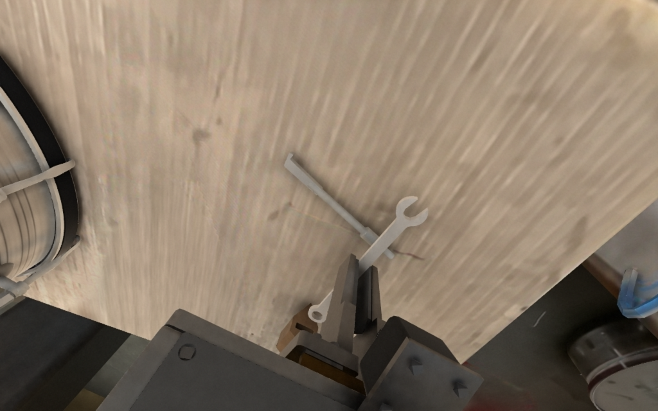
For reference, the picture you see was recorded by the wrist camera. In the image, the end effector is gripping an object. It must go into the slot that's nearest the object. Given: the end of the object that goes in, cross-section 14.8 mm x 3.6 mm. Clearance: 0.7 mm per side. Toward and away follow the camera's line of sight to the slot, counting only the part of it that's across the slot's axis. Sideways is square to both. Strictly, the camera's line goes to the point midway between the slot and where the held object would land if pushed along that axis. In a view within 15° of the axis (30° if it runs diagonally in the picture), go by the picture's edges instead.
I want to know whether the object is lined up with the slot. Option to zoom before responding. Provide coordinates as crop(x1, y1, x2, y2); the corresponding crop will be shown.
crop(260, 280, 360, 380)
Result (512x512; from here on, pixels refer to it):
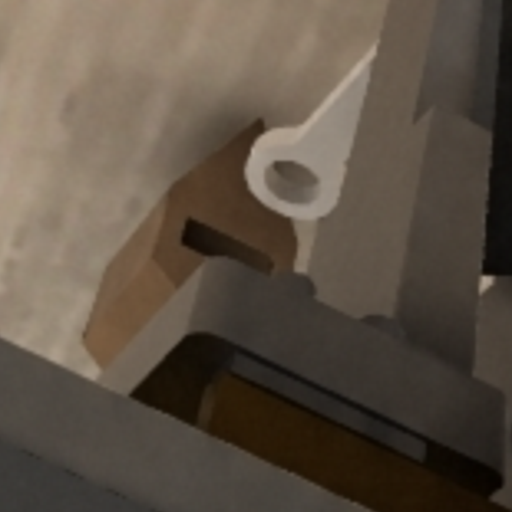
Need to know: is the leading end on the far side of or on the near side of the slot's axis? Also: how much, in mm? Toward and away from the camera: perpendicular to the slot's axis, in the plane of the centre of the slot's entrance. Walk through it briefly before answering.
Leading end at (273, 198), slot at (227, 250)
Gap along the axis ≈ 19.6 mm
Pushed straight in, it lands at (217, 261)
Its miss has a component of 15.2 px to the near side
Scale that way ≈ 5.29 px/mm
Offset = 15.2 / 5.29 = 2.9 mm
Answer: Near side, 2.9 mm
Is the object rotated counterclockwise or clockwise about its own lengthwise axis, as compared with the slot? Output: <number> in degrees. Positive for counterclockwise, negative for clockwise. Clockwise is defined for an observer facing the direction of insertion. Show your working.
Across its leading end, its midline runs from (248, 182) to (297, 213)
Matched to the slot, that would run from (247, 185) to (298, 210)
So it's rolled about 7° clockwise
Answer: -7
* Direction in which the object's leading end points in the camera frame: [-0.49, 0.72, 0.49]
